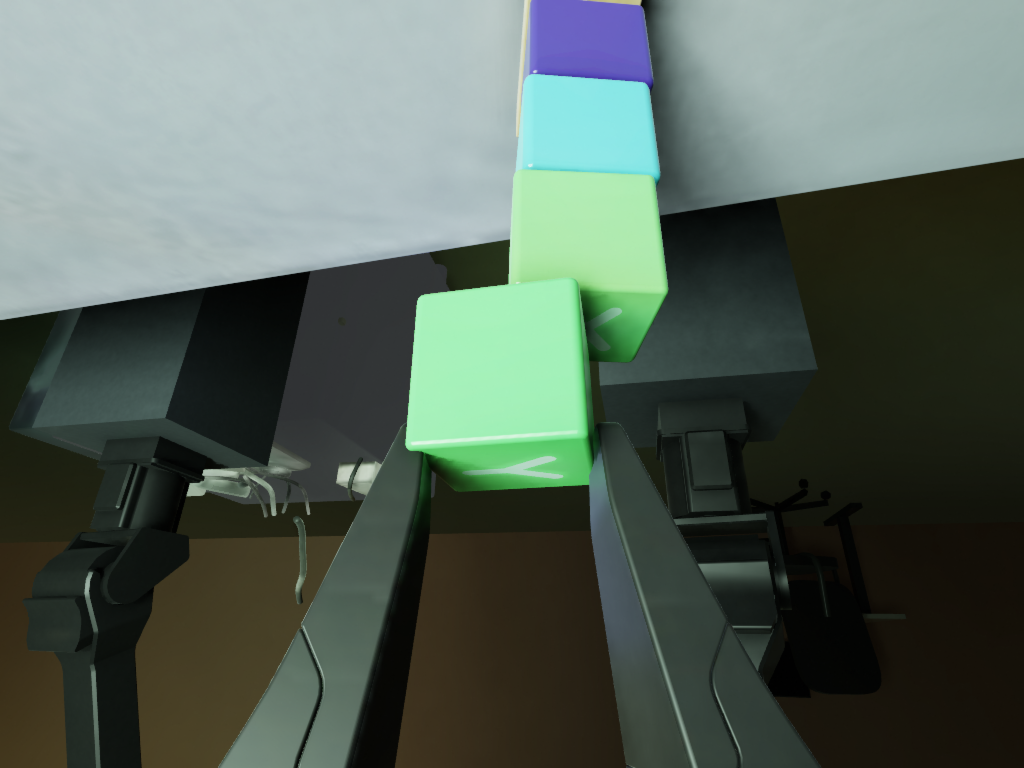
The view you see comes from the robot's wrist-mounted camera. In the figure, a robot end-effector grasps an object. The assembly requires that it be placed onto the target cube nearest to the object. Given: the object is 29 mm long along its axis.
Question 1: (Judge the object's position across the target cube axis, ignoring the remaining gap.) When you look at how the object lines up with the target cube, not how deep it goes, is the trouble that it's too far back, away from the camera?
No

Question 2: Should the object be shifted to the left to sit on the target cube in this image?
No

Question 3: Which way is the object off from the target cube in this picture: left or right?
left

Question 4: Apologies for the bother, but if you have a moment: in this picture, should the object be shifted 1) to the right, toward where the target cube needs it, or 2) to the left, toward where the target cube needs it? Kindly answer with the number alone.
1

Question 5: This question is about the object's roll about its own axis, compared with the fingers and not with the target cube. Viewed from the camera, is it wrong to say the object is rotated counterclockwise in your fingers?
No

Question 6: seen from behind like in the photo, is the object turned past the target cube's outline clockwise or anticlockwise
anticlockwise
